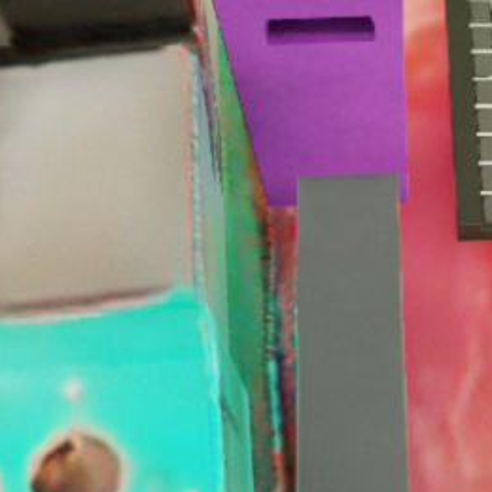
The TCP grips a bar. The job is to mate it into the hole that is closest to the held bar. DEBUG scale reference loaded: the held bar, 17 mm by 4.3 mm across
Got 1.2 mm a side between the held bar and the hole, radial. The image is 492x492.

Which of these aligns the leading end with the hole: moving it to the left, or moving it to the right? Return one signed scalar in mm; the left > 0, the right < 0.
4.8
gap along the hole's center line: 28.9 mm
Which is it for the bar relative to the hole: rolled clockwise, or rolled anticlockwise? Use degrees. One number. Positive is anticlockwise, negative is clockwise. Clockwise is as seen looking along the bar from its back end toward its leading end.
-1
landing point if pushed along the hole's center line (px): (346, 36)
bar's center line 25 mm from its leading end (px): (350, 311)
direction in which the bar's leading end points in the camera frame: [-0.03, -0.93, 0.36]
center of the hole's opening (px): (319, 30)
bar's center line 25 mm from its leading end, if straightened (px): (349, 312)
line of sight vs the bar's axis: 58 degrees
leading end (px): (348, 177)
